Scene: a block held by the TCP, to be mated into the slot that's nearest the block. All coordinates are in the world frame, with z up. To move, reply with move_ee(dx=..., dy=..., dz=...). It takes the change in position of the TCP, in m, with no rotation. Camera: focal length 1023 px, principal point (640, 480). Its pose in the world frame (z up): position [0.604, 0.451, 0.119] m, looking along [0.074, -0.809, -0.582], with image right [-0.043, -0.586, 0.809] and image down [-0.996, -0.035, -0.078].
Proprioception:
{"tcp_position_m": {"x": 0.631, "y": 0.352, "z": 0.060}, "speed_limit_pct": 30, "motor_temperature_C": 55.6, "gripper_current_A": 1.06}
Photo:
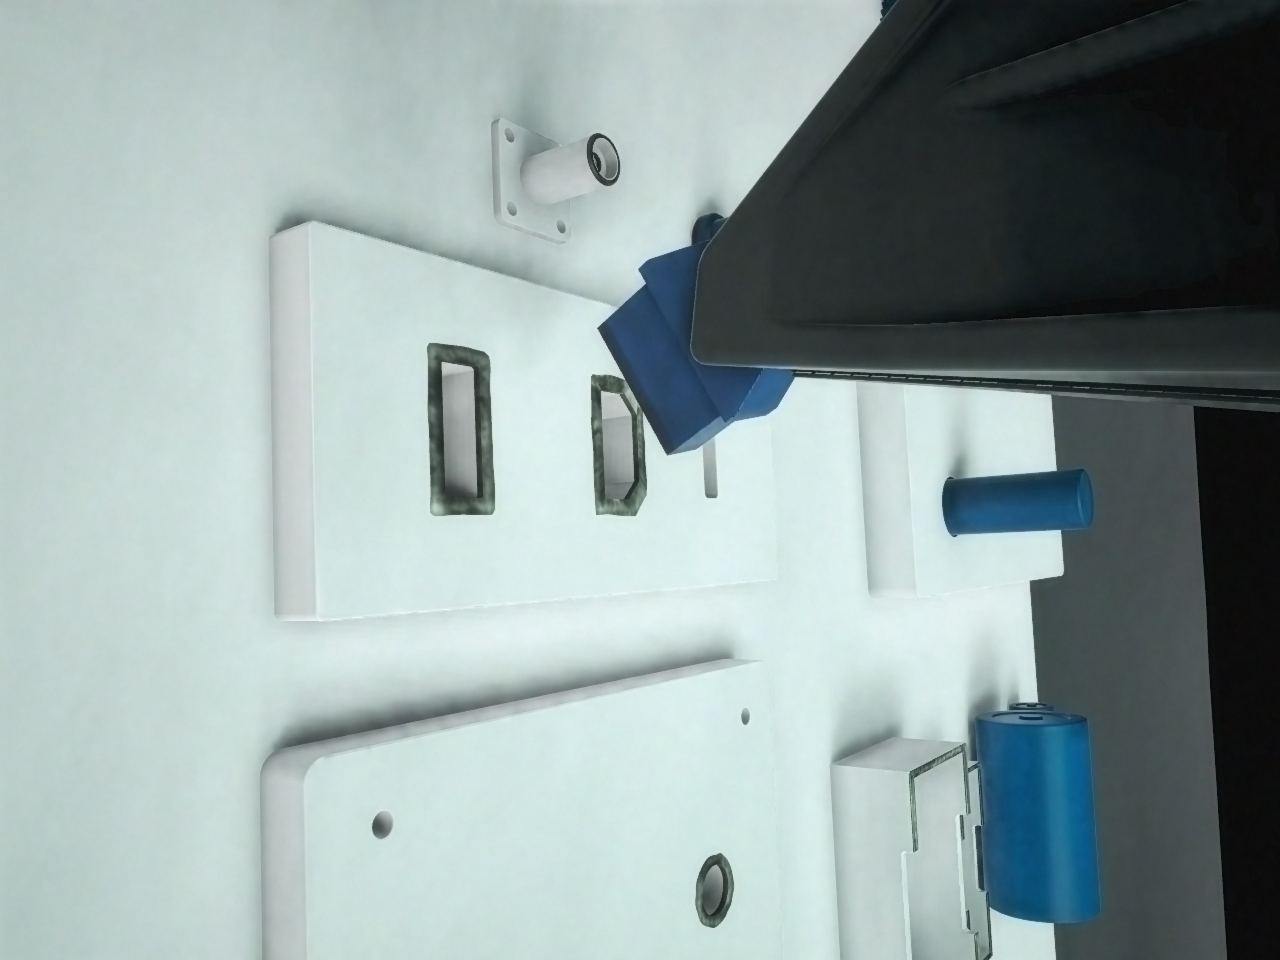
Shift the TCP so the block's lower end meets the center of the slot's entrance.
move_ee(dx=-0.002, dy=0.000, dz=-0.033)
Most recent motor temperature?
55.6 C
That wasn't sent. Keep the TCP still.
move_ee(dx=0.000, dy=0.000, dz=0.000)
